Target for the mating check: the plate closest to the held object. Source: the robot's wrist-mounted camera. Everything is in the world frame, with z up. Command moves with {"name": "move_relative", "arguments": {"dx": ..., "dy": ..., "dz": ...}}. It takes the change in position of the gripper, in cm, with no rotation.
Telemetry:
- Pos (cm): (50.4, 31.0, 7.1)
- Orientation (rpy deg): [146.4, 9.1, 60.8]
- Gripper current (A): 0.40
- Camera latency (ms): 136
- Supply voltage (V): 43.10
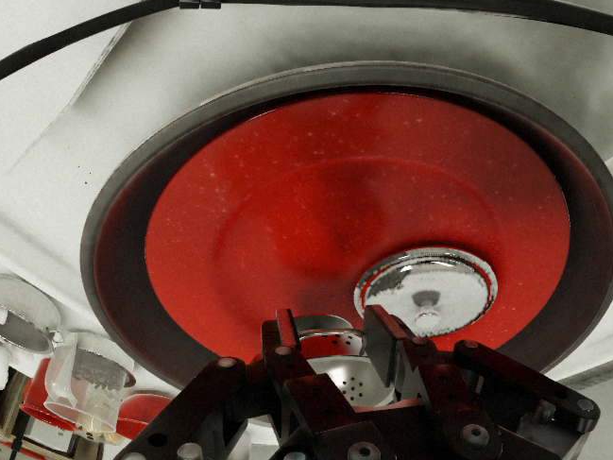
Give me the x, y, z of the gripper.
(50.4, 31.0, 7.1)

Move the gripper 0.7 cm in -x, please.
{"name": "move_relative", "arguments": {"dx": -0.7, "dy": 0.0, "dz": 0.0}}

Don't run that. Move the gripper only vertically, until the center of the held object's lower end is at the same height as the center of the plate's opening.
{"name": "move_relative", "arguments": {"dx": 0.0, "dy": 0.0, "dz": -1.5}}
